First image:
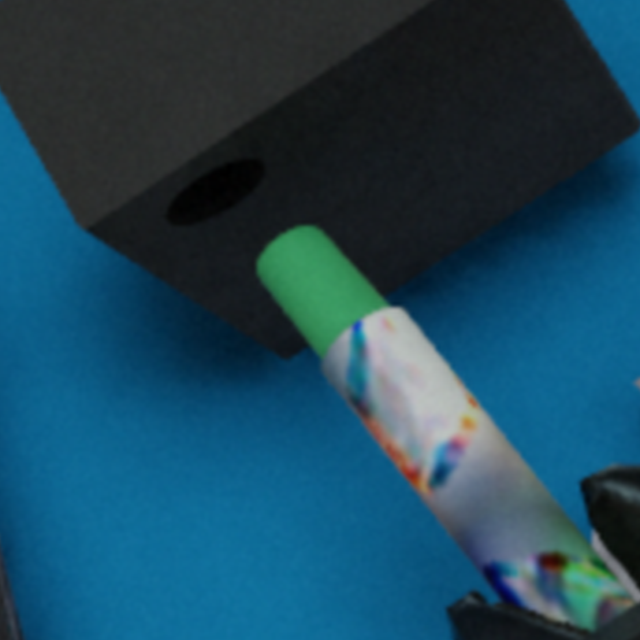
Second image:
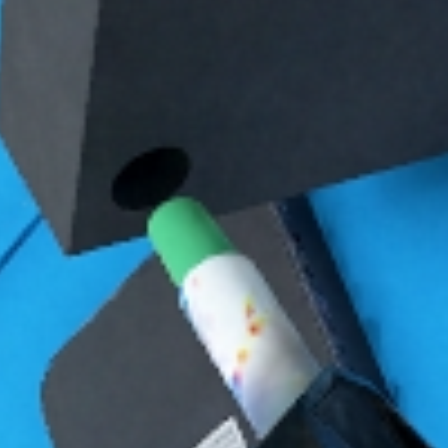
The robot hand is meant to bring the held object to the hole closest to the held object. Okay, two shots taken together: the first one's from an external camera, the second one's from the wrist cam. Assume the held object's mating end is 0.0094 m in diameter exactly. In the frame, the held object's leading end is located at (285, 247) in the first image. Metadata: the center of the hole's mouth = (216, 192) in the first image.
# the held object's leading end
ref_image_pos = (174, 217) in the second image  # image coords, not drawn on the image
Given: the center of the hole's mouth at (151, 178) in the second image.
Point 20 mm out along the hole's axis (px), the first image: (319, 365)
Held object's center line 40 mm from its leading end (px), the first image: (540, 576)
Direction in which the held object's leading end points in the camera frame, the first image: [-0.59, -0.73, 0.36]
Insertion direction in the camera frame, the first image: [-0.51, -0.81, 0.30]
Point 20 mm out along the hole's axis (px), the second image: (224, 299)
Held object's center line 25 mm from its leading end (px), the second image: (263, 365)
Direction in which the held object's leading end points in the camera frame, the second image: [-0.42, -0.67, 0.61]
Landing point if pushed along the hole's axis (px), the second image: (141, 164)
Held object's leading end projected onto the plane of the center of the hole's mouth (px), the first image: (238, 169)

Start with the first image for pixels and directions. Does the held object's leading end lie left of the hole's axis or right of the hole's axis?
Right

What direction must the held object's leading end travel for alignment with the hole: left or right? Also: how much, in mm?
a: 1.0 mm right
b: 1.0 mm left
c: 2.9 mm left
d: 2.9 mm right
c

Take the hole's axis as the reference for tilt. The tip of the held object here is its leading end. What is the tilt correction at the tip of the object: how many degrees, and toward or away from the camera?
4° toward the camera

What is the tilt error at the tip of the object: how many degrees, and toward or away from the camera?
4° away from the camera

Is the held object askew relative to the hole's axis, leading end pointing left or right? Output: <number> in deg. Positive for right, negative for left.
-6

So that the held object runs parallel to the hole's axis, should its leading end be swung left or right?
Right

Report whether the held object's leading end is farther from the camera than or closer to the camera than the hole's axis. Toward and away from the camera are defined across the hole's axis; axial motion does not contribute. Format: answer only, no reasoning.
Closer

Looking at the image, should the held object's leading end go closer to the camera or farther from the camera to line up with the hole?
Farther
